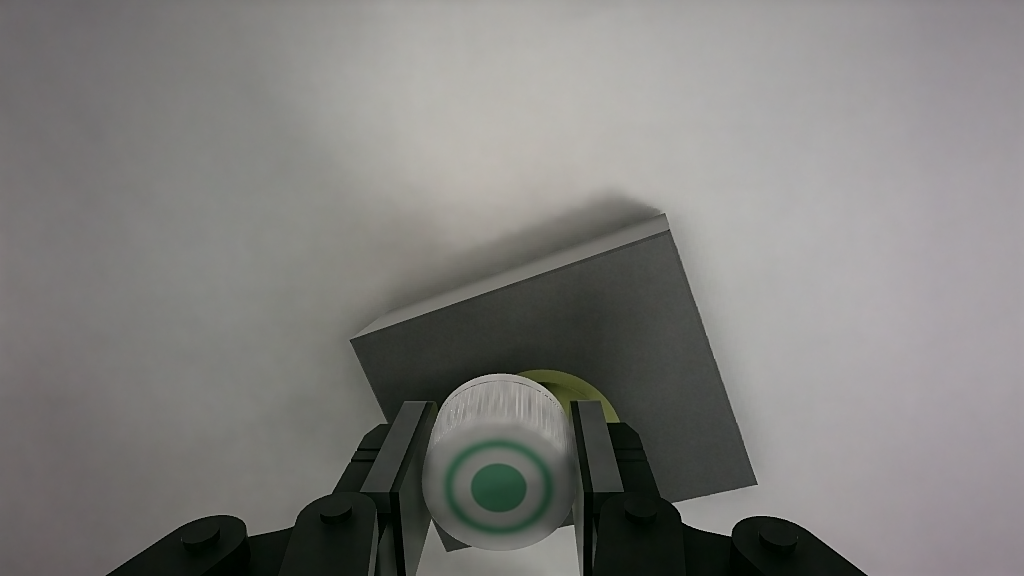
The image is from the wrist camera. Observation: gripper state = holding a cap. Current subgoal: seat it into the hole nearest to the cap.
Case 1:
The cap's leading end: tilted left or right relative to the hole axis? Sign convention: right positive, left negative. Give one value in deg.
-10
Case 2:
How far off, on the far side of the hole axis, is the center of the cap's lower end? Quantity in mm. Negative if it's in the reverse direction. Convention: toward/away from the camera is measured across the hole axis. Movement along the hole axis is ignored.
-9.7
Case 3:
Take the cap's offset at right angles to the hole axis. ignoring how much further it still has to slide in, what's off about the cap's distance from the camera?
it's too close
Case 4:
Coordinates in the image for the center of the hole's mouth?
(547, 440)
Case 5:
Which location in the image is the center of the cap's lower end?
(502, 435)
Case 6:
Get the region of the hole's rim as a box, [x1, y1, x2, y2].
[487, 382, 610, 495]
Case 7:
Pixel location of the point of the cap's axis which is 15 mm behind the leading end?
(499, 474)
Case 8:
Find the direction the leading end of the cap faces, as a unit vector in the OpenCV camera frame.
[0.02, -0.29, 0.96]
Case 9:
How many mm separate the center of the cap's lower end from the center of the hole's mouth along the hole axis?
21.7 mm
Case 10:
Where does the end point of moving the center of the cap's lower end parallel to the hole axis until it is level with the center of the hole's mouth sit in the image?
(520, 393)
